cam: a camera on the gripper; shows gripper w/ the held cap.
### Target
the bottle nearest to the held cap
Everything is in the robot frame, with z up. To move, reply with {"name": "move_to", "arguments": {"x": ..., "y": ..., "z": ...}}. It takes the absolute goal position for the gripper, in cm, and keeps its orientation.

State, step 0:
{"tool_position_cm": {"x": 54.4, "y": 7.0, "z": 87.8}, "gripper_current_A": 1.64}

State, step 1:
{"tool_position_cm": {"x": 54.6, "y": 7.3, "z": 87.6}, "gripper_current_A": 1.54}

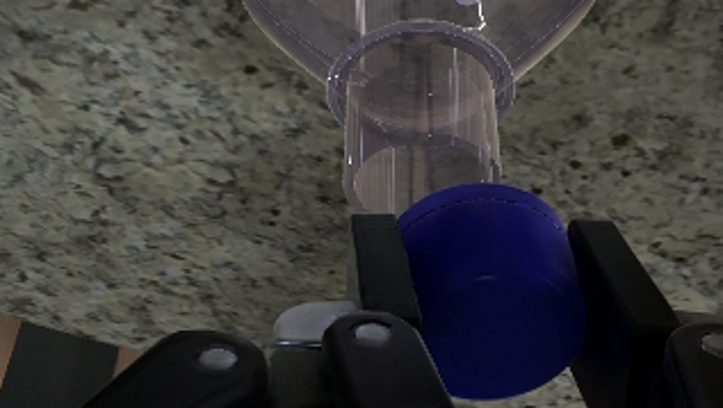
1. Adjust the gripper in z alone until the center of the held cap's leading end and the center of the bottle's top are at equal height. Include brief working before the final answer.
Now at {"x": 54.6, "y": 7.3, "z": 87.6}
Move by {"x": 0.0, "y": 0.0, "z": -0.6}
x: 54.6 + 0.0 = 54.6
y: 7.3 + 0.0 = 7.3
z: 87.6 - 0.6 = 87.0
Answer: {"name": "move_to", "arguments": {"x": 54.6, "y": 7.3, "z": 87.0}}
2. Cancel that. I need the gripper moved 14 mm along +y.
{"name": "move_to", "arguments": {"x": 54.6, "y": 8.7, "z": 87.6}}
